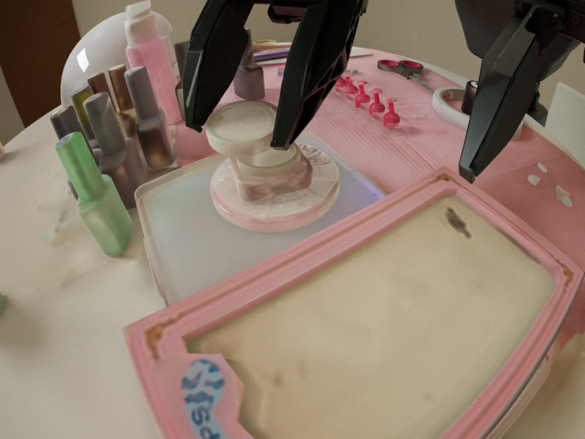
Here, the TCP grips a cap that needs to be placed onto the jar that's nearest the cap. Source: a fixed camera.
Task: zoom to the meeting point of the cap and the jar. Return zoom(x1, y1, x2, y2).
zoom(170, 40, 350, 220)
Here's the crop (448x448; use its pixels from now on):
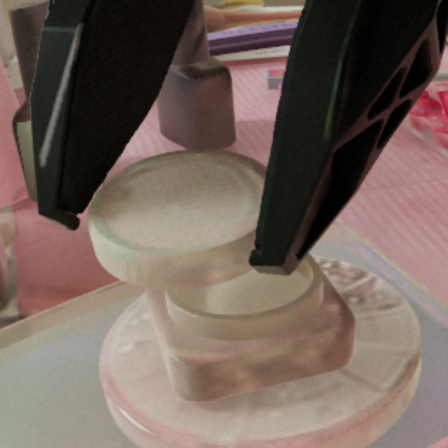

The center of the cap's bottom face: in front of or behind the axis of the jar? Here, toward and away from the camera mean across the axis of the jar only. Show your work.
Lower end at (188, 228), jar at (242, 277)
Gap along the axis ≈ 8.7 mm
Pushed straight on, it lands at (195, 274)
Its miss has a component of 9.6 px away from the viewer
Scale that way ≈ 3.05 px/mm
Offset = 9.6 / 3.05 = 3.1 mm
=> behind

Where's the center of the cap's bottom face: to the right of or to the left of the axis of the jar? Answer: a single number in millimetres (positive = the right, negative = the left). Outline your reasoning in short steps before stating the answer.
Lower end at (188, 228), jar at (242, 277)
Gap along the axis ≈ 8.7 mm
Pushed straight on, it lands at (195, 274)
Its miss has a component of 46.2 px to the left
Scale that way ≈ 6.04 px/mm
Offset = 46.2 / 6.04 = 7.6 mm
=> -7.6

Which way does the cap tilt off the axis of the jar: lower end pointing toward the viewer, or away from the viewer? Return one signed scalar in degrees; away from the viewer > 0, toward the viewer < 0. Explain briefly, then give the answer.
Lower end at (188, 228)
10 mm back along its center line: (181, 178)
If it were straight, that would be at (180, 172)
The difference has a component of 4.4 px toward the viewer
At about 2.48 px/mm, that's 4.4 / 2.48 = 1.8 mm
Its upper end leans asin(1.8 / 10) = 10° that way, so its lower end points away from the viewer
=> 10

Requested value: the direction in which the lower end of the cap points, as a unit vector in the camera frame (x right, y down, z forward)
[0.01, 0.58, 0.81]

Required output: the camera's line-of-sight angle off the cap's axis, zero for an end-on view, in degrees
53 degrees

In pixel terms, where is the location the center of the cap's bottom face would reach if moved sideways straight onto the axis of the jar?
(237, 231)
